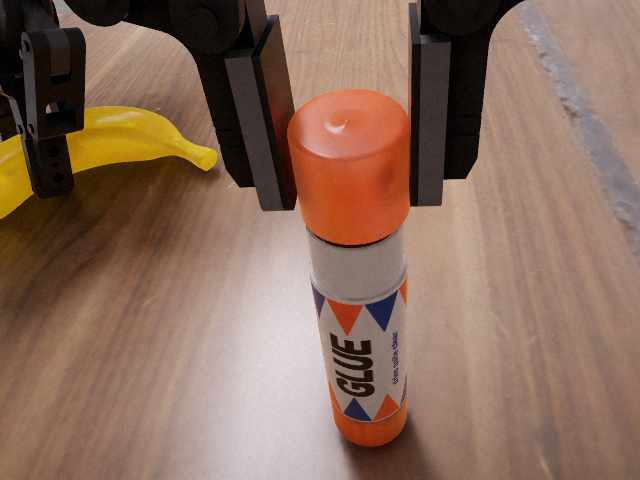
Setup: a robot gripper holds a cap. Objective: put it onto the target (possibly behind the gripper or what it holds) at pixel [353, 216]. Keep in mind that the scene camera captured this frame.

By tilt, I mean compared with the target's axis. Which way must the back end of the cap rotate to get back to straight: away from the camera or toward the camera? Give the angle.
Away from the camera, 6°

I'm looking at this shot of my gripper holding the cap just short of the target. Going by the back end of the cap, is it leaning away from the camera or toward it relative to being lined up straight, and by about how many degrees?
Toward the camera, 6°
